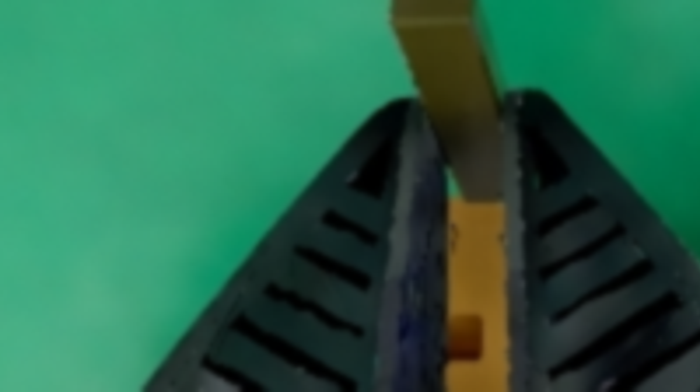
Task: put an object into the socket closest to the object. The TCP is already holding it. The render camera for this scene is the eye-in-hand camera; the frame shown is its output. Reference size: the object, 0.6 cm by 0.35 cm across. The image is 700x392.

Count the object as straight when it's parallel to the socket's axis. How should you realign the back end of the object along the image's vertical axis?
Tilt it down

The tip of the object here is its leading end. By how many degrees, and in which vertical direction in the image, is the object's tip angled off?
7° down

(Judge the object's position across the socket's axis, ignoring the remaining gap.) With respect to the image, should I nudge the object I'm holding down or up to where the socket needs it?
down

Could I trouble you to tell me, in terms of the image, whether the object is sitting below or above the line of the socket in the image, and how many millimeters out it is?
Above, 7 mm

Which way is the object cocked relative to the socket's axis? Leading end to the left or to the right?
right

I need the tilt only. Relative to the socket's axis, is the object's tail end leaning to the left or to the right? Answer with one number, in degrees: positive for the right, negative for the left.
-2
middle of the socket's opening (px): [447, 337]
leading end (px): [497, 184]
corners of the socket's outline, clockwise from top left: [414, 314], [483, 313], [482, 361], [411, 361]
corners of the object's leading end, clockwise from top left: [464, 165], [533, 164], [531, 203], [461, 205]
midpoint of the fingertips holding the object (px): [474, 107]
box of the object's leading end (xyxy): [461, 164, 533, 205]
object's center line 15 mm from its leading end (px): [467, 102]

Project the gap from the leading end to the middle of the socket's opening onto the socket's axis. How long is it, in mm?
Unclear from nearly end-on: probably 12 to 27 mm. A side view would settle it.
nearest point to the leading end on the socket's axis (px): [406, 278]
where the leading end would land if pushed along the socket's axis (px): [524, 255]
